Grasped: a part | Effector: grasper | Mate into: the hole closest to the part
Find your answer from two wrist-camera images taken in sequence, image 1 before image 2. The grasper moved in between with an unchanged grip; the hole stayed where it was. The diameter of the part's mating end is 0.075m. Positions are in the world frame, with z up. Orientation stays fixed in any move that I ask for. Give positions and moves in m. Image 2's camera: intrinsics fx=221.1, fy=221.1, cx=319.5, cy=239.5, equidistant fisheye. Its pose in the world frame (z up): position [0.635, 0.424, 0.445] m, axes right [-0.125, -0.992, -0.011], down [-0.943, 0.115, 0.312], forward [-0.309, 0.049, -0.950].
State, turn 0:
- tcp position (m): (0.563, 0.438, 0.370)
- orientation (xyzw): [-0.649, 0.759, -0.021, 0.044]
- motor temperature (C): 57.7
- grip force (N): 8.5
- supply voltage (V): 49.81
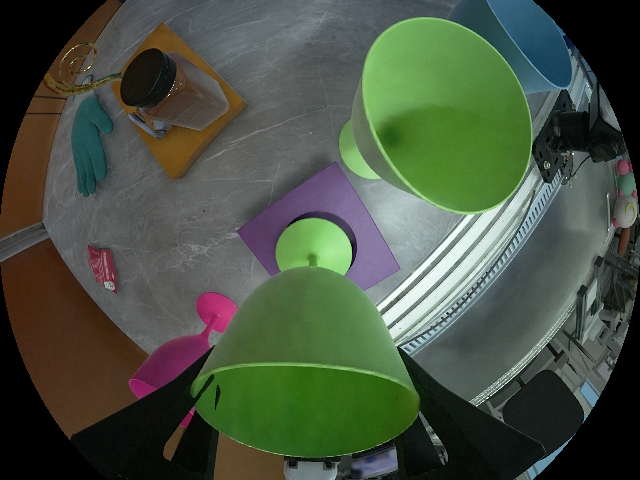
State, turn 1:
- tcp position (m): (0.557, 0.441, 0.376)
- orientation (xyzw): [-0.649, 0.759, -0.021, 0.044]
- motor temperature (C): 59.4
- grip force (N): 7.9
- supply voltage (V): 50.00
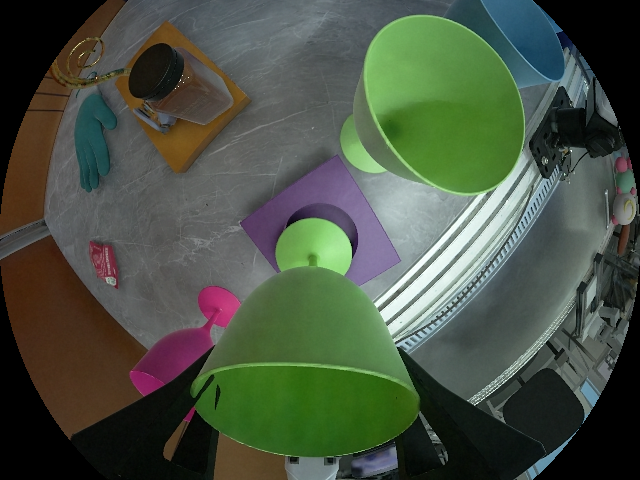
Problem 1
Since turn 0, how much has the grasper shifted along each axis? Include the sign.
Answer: (-0.006, 0.003, 0.006)
